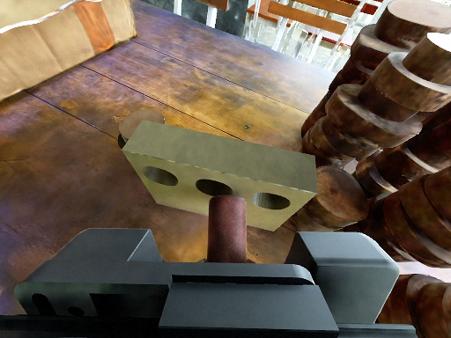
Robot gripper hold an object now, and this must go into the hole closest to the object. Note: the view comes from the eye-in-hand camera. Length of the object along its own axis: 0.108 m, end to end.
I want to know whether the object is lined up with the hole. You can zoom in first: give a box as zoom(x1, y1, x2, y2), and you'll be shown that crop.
zoom(190, 150, 310, 270)
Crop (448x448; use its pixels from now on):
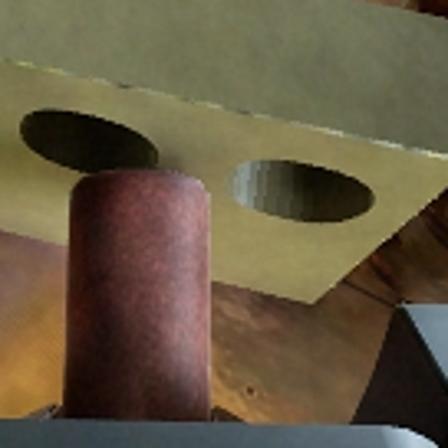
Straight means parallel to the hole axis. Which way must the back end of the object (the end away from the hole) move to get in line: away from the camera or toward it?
Toward it
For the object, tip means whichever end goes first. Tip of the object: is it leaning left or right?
Left.
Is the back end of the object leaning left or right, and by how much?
Right, 12.7°
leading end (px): (139, 178)
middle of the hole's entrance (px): (88, 146)
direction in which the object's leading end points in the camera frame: [0.02, -0.93, 0.36]
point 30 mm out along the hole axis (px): (54, 265)
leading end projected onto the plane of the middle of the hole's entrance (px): (143, 157)
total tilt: 17.0°
